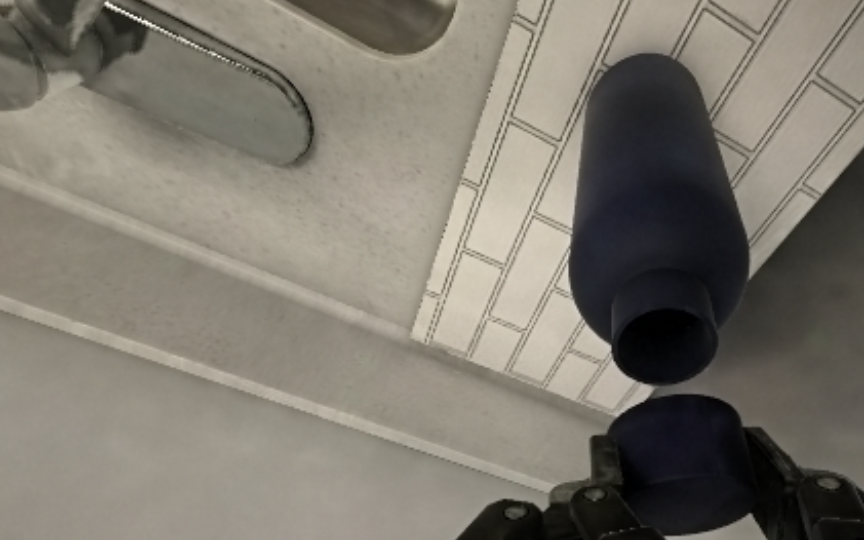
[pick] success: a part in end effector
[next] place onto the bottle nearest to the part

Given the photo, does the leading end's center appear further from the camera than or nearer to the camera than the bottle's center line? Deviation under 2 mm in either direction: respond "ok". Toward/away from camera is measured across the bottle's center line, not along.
Further
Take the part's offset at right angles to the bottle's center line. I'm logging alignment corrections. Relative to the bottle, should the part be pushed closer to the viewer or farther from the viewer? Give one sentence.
It should be pushed closer to the viewer.
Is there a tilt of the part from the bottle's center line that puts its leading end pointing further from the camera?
No
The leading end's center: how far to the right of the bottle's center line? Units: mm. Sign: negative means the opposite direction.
0
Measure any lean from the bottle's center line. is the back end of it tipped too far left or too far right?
right
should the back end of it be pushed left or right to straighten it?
left
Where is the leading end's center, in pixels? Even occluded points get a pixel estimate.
x=672, y=431
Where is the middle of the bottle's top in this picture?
x=663, y=347
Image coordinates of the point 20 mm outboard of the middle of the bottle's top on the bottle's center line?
x=667, y=387
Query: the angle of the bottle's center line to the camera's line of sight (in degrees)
40 degrees
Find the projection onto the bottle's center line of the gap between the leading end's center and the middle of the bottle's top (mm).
32 mm
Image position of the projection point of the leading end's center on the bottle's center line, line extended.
x=669, y=414
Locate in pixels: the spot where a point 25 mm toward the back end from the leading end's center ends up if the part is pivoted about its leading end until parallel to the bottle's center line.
x=678, y=496
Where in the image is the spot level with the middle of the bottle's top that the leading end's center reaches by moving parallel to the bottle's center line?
x=666, y=365
